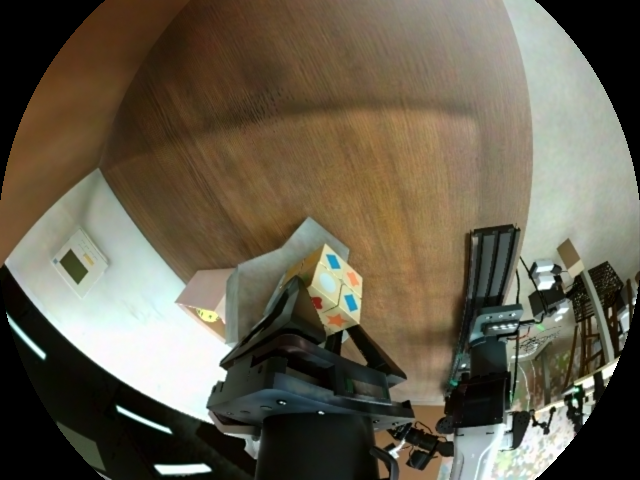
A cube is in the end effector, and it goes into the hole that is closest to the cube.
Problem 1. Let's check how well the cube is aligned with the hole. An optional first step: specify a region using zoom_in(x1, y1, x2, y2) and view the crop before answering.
zoom_in(240, 250, 370, 380)
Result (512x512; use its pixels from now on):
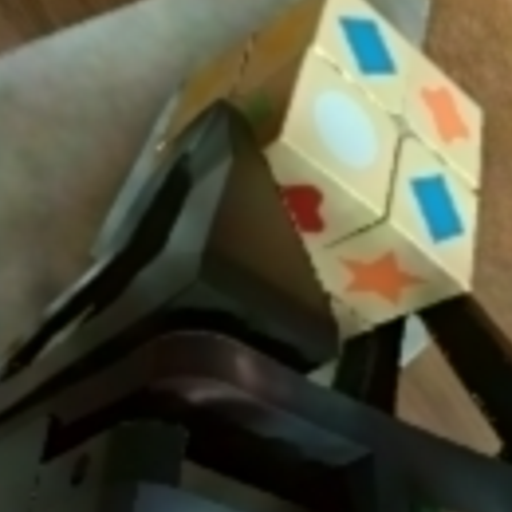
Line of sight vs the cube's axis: 46 degrees
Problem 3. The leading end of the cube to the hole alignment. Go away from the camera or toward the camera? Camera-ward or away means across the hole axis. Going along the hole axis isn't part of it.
Away
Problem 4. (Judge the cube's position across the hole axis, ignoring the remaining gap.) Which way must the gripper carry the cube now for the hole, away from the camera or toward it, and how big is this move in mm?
Away from the camera, 3 mm.
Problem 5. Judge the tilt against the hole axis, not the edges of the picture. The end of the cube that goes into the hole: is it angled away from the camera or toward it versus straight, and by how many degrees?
Toward the camera, 12°
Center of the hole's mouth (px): x=228, y=219
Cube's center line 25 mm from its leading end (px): x=313, y=173
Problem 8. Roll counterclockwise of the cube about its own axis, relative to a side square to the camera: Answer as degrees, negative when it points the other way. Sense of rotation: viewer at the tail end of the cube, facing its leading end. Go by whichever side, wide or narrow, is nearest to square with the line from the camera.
33
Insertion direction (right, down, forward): [-0.57, 0.46, 0.68]
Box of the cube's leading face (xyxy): [115, 77, 331, 358]
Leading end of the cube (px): x=236, y=214
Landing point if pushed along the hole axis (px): x=218, y=223
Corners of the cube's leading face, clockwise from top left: x=187, y=77, x=331, y=195, x=292, y=358, x=115, y=237
